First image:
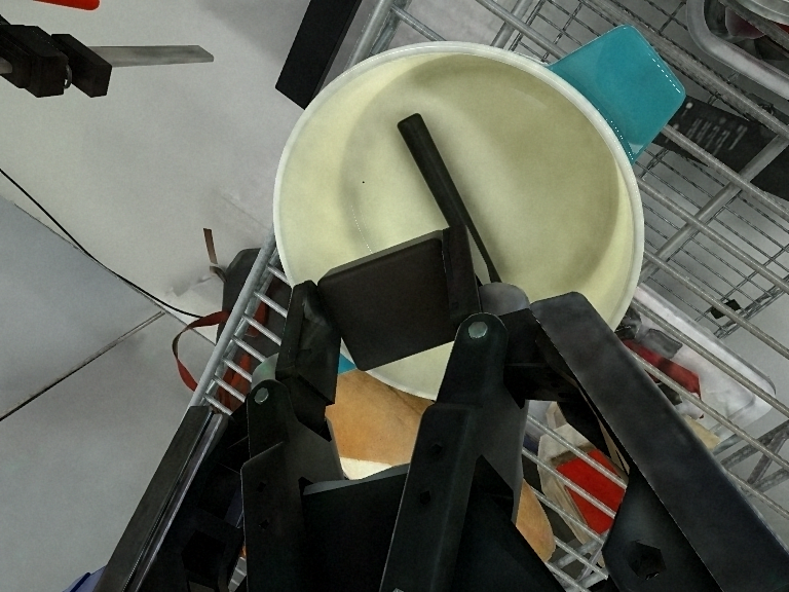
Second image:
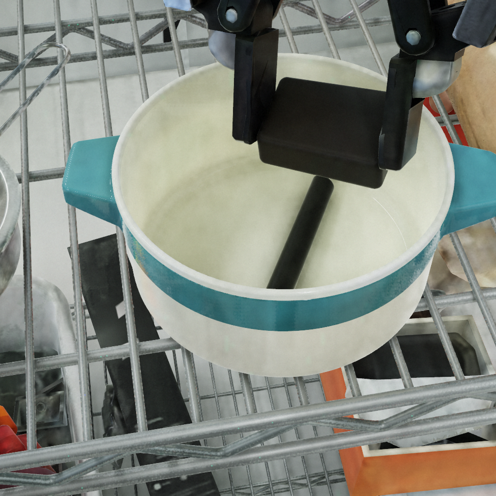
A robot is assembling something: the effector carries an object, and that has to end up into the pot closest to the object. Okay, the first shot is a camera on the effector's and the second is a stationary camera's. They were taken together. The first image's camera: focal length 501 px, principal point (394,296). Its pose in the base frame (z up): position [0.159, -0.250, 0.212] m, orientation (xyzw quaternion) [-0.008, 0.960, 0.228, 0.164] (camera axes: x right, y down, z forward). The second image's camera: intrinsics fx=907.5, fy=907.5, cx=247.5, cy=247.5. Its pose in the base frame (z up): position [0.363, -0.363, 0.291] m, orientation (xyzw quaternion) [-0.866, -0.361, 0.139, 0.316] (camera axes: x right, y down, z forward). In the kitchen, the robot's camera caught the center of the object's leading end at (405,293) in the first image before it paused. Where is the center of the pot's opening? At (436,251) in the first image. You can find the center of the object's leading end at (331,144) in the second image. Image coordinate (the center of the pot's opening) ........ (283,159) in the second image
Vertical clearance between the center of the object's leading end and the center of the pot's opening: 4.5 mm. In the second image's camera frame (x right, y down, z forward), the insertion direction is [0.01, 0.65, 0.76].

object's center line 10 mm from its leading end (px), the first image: (398,304)
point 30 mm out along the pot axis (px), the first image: (410,289)
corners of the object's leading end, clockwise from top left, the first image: (327,270), (447,221), (488,317), (369,354)
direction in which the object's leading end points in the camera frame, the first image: [0.27, -0.37, 0.89]
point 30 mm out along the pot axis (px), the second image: (284,95)
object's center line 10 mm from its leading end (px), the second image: (330,124)
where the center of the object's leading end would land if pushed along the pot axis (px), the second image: (330,153)
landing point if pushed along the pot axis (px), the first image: (409,287)
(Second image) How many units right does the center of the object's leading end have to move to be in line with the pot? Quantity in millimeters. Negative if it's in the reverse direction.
-17
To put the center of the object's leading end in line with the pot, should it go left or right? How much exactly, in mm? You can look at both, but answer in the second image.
left, 17 mm
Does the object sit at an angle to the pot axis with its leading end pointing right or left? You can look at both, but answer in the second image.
right
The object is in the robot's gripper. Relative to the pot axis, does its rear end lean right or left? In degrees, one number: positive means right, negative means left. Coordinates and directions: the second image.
-5
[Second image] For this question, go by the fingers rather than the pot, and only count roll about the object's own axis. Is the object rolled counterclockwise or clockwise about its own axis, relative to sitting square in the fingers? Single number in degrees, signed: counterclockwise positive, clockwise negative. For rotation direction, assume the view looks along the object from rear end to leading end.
+1
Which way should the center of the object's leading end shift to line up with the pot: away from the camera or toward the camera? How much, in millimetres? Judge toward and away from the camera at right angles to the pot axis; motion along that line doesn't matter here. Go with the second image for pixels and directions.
toward, 4 mm
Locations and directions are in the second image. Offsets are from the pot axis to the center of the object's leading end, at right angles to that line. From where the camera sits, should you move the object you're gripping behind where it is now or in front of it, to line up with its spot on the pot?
In front
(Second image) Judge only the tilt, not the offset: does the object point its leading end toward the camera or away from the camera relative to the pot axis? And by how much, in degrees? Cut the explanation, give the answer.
away, 1°
